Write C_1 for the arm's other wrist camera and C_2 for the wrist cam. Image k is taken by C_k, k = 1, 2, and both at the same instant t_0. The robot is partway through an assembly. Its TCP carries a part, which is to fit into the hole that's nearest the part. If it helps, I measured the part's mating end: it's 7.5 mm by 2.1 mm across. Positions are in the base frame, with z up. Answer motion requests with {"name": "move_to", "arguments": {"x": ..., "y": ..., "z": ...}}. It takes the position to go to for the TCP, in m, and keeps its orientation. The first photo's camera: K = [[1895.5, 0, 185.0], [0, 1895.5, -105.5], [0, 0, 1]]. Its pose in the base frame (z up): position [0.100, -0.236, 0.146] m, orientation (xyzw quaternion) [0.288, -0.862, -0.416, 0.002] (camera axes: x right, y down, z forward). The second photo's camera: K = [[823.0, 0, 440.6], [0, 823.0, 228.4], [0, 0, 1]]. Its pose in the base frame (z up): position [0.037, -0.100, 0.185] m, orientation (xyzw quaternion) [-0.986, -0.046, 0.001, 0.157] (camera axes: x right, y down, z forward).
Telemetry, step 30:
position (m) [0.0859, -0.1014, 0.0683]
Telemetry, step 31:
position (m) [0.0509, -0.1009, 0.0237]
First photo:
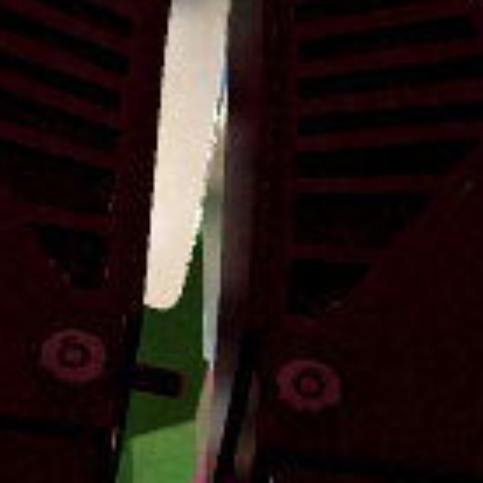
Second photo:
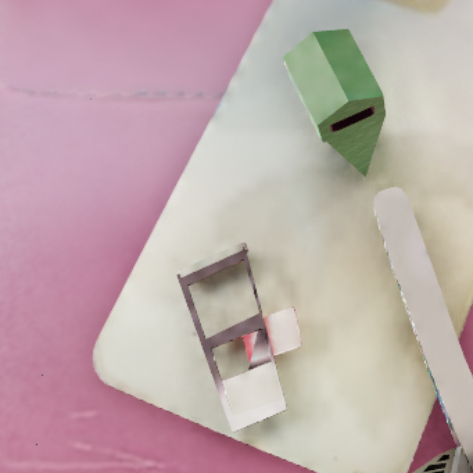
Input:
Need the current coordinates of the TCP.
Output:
[0.0509, -0.1009, 0.0237]

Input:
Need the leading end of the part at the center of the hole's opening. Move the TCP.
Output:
{"name": "move_to", "arguments": {"x": 0.0427, "y": -0.0872, "z": 0.0261}}
